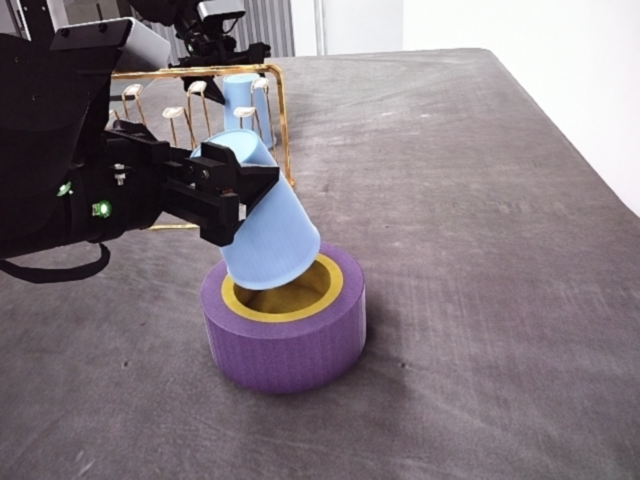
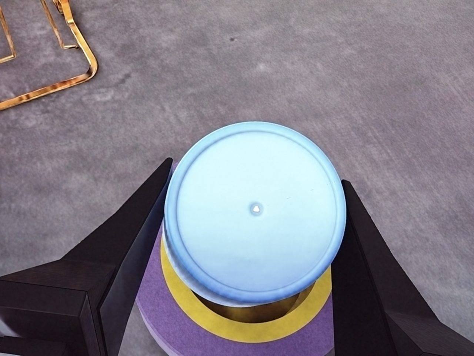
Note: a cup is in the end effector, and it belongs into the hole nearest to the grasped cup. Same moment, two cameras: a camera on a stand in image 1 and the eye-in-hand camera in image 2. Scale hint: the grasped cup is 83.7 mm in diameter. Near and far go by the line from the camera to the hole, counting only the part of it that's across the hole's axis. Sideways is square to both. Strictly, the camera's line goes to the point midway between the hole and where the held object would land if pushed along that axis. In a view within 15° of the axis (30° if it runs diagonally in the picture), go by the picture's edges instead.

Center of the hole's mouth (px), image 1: [282, 281]
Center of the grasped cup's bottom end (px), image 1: [273, 252]
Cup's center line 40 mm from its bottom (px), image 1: [256, 218]
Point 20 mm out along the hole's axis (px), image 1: [279, 262]
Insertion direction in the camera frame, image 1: [0.06, 0.84, 0.54]
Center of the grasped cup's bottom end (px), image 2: [240, 226]
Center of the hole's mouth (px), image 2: [250, 248]
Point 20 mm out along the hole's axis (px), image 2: [256, 238]
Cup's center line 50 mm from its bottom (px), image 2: [246, 220]
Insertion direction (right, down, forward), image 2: [-0.14, 0.42, 0.90]
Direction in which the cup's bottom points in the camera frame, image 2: [-0.04, 0.16, 0.99]
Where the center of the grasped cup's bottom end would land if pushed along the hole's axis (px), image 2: [234, 240]
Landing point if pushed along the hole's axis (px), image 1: [276, 276]
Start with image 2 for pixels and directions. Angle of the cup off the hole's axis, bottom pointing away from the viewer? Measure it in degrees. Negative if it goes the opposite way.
17
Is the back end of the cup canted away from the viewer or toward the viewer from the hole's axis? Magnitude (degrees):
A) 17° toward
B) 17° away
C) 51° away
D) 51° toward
A
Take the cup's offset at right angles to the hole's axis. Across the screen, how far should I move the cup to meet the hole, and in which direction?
10 mm to the right
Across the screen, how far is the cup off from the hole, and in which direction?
10 mm to the left
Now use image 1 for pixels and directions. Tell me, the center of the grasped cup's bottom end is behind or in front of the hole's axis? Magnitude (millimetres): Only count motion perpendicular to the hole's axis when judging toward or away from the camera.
Behind, 10 mm
